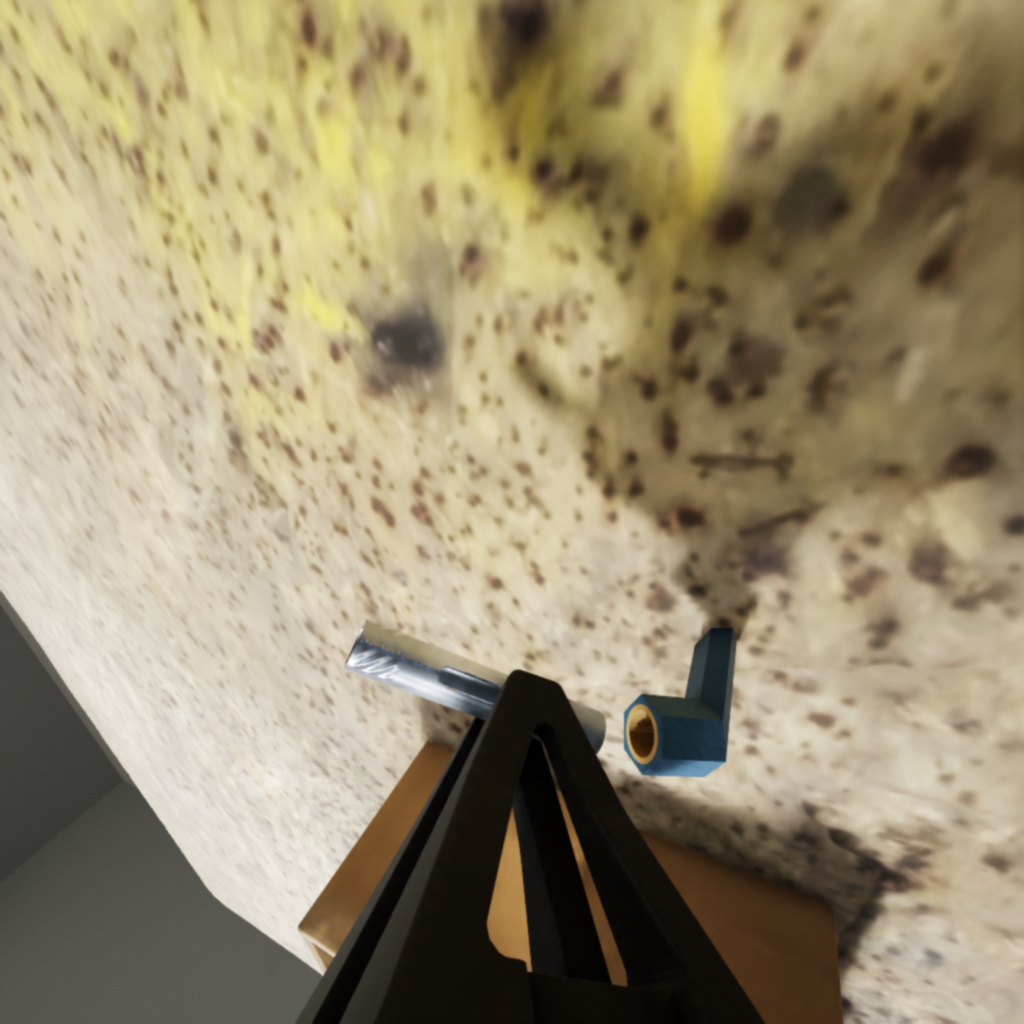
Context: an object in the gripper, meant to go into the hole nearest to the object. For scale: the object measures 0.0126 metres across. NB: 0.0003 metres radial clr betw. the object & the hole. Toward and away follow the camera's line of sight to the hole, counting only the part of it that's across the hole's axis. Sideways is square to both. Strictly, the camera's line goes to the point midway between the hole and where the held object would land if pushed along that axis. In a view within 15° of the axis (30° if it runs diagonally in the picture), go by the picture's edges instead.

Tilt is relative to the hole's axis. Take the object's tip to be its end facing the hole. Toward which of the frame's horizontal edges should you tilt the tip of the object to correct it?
Toward the top edge
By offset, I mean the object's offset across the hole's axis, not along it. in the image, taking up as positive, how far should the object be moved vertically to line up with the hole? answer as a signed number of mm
+0.9 mm
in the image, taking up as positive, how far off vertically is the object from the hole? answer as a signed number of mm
-0.9 mm
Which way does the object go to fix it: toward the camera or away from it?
Away from the camera, 6.4 mm.
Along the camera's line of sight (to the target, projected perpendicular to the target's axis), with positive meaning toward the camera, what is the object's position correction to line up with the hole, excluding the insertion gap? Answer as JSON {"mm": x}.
{"mm": -6.4}
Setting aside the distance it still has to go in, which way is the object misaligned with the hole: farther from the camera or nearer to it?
Nearer
